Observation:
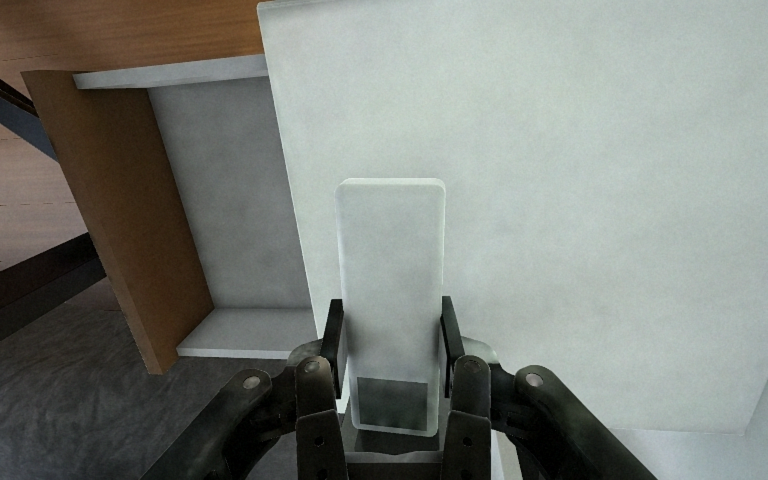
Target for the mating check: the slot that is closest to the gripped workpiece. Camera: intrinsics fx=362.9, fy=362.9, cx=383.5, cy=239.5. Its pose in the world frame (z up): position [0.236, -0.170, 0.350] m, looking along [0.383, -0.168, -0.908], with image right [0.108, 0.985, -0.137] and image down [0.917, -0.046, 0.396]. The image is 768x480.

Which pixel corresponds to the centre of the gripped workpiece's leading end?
[395, 421]
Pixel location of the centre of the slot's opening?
[397, 439]
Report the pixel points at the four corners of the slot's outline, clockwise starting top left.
[360, 422], [439, 425], [439, 459], [352, 455]
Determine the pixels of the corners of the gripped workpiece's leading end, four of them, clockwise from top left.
[360, 404], [436, 412], [435, 439], [353, 430]
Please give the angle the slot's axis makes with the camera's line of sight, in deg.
39
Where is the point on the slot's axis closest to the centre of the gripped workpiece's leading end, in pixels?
[395, 424]
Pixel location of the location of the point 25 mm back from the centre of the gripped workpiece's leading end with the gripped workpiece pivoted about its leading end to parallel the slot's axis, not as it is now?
[390, 382]
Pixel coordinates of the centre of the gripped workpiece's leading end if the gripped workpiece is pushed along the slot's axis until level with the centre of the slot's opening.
[397, 436]
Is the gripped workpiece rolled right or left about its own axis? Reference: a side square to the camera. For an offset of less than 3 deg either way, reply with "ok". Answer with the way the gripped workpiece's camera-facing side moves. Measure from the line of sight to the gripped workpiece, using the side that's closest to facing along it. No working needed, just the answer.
left
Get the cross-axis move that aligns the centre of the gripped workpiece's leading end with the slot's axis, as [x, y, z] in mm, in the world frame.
[0.0, 0.0, 1.8]
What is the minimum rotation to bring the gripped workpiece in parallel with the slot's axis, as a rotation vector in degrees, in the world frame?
[0, 2, 4]
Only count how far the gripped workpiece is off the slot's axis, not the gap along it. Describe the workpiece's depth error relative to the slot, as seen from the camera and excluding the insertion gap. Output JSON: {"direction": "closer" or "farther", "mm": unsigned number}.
{"direction": "farther", "mm": 1.7}
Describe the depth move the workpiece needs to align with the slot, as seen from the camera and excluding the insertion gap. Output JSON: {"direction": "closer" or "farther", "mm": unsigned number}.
{"direction": "closer", "mm": 1.7}
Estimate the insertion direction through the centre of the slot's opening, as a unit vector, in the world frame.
[1.00, 0.00, 0.00]
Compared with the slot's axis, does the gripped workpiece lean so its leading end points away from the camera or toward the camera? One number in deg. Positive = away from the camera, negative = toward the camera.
-1
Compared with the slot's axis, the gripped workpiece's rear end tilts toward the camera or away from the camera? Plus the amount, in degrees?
1 deg away
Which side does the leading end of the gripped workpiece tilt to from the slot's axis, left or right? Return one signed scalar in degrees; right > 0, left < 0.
-5
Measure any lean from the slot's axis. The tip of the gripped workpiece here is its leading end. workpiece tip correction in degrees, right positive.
5
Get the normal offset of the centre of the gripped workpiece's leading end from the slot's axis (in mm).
1.8
